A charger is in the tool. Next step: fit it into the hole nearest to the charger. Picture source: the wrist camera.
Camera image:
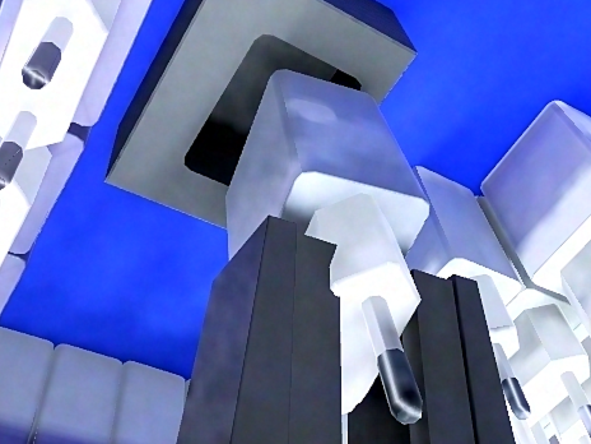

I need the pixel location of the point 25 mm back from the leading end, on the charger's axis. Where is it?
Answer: [313, 214]

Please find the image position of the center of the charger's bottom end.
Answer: [297, 151]

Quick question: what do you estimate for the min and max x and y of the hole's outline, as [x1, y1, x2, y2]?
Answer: [179, 29, 366, 206]

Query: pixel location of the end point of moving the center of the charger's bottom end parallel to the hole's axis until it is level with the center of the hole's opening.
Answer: [293, 129]

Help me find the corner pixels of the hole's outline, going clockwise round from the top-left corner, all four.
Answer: [261, 29], [366, 83], [278, 206], [179, 165]

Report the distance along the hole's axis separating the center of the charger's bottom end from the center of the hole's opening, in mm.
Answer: 9.8

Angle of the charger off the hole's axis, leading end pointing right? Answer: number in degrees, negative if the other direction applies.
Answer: -2

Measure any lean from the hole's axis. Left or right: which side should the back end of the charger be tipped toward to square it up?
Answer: Left

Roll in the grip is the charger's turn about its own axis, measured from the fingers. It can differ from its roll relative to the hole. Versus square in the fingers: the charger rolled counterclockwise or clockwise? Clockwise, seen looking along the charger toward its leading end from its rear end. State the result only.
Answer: counterclockwise

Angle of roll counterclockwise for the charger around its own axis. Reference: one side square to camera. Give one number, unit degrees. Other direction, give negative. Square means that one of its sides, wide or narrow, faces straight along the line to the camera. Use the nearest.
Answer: -33

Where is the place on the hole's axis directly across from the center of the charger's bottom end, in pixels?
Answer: [273, 147]

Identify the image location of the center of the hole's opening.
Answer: [270, 125]

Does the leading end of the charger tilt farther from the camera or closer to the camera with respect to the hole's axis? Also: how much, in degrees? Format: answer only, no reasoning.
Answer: 3° farther

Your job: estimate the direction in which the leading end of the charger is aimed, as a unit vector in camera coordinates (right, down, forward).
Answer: [-0.12, -0.48, 0.87]

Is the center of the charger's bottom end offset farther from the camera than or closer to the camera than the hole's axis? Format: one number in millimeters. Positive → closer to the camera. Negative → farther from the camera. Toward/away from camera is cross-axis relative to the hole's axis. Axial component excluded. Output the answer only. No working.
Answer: -1.9

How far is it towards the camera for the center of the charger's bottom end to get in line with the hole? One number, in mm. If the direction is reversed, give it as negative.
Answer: 1.9

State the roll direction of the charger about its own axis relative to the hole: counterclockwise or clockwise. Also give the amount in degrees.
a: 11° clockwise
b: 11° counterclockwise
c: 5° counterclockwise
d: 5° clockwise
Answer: b

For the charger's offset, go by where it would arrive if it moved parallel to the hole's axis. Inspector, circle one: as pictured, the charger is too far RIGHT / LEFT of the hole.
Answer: Right
